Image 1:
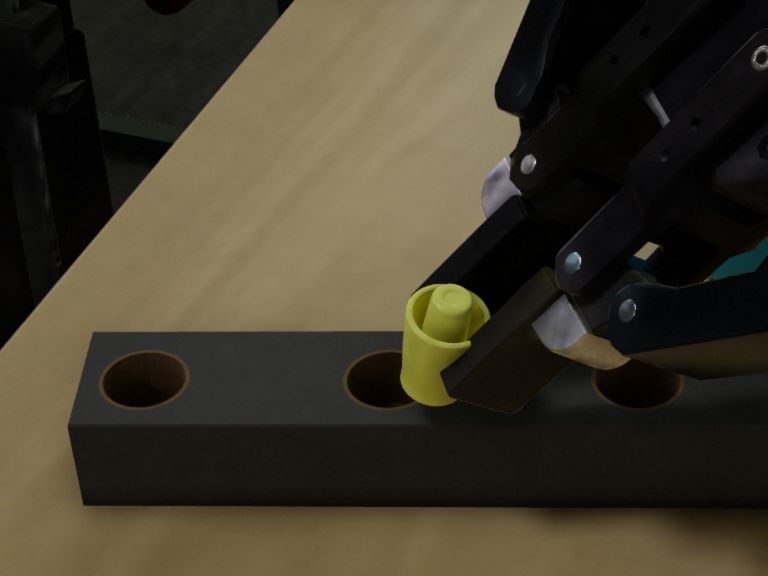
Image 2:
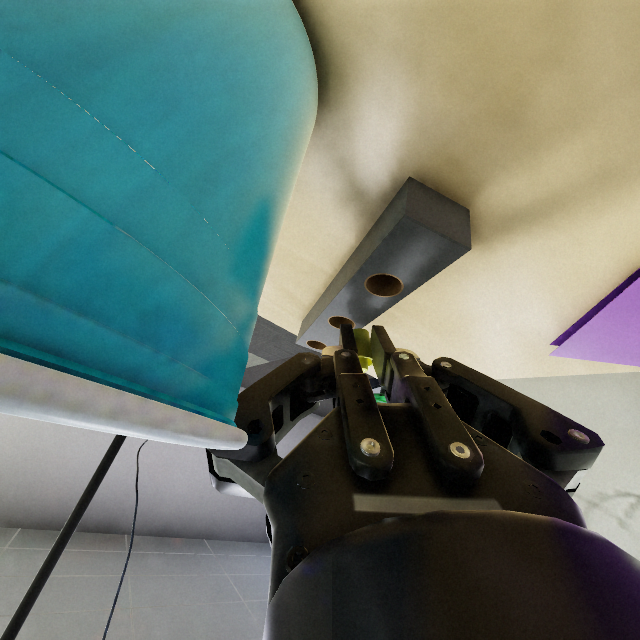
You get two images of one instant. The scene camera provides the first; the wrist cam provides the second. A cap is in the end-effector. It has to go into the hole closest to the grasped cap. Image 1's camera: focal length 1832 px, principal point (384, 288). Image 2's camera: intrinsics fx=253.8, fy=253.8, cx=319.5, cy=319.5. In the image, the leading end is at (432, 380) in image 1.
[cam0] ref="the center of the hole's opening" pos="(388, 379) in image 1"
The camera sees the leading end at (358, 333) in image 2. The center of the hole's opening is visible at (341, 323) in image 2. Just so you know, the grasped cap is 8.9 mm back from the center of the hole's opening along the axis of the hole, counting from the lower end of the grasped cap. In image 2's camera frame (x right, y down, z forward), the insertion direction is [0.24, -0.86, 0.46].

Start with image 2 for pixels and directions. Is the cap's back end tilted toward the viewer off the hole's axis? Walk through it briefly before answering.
If it were straight, the cap would be seen about 64° from end-on
It's seen about 58° from end-on
Its back end leans 64 - 58 = 6° toward the viewer, so its leading end points away from the viewer
Final answer: Yes
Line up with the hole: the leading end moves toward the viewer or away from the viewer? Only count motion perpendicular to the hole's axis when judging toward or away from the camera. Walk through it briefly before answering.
Image 2: leading end at (358, 333), hole at (341, 323)
Image 1: leading end at (432, 380), hole at (388, 379)
Let g be the gap along the axis, d the offset away from image 2's camera, and s the offset to the right in image 2
s ≈ 13.7 mm
In image 2 it looks 4.7 mm out along the axis: 0.88 g + 0.47 d - 0.02 s = 4.7
In image 1 it looks 9.8 mm across the axis (right is positive): -0.96 d + 0.28 s = 9.8
Solving: g = 9.0 mm, d = -6.2 mm
Final answer: Away
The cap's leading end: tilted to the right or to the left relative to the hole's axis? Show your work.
Leading end at (358, 333)
20 mm back along its center line: (360, 359)
If it were straight, that would be at (353, 360)
The difference has a component of 6.4 px to the right
At about 1.52 px/mm, that's 6.4 / 1.52 = 4.2 mm
Its back end leans asin(4.2 / 20) = 12° that way, so its leading end points to the left
Final answer: Left
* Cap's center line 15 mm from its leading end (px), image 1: (443, 337)
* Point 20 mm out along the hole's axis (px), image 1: (385, 312)
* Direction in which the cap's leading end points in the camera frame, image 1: [-0.13, 0.66, 0.73]
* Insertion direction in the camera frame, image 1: [0.04, 0.78, 0.62]
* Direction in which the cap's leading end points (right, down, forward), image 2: [0.03, -0.82, 0.57]
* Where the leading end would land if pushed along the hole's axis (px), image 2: (360, 323)
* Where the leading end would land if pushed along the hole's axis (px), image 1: (433, 410)
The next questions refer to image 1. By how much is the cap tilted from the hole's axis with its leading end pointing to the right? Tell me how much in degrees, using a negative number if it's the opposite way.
-10
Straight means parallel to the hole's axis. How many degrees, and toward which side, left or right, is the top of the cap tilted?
10 degrees, right
